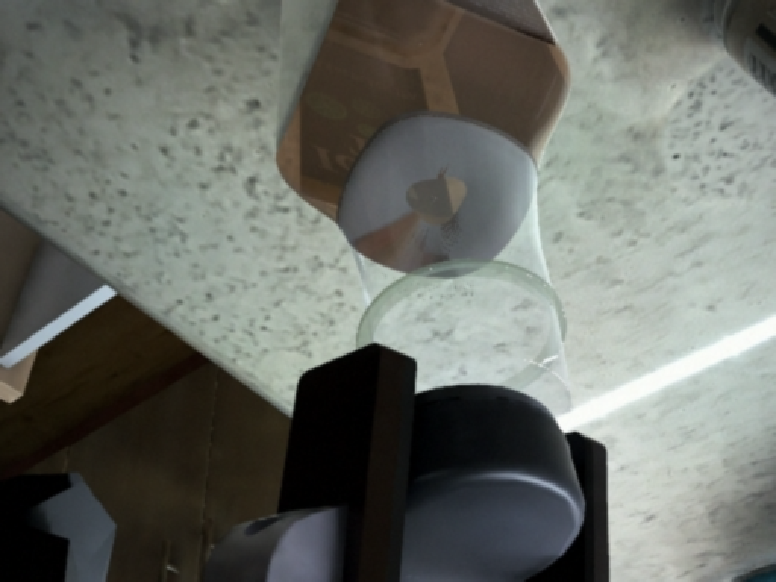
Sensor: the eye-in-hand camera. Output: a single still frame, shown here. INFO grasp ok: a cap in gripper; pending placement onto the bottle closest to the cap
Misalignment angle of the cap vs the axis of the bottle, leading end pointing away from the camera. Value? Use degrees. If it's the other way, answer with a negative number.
-1

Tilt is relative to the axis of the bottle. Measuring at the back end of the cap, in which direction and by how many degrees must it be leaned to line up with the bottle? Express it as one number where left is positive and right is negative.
+4°

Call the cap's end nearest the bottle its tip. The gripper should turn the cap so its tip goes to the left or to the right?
So the tip goes to the right.

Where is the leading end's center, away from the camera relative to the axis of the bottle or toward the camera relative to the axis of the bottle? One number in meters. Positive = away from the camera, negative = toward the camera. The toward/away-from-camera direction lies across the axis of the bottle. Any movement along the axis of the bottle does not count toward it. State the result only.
+0.0037

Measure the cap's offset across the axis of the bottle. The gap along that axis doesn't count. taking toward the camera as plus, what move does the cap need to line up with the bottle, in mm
+3.7 mm
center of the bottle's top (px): (482,421)
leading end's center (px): (445,460)
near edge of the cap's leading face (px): (429,387)
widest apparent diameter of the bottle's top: 185 px
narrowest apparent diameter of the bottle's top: 112 px
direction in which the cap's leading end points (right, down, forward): [-0.16, -0.67, 0.72]
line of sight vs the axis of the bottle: 53°
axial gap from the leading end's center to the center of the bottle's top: 0.0039 m
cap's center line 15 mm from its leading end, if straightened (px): (458,541)
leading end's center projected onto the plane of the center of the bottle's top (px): (442,441)
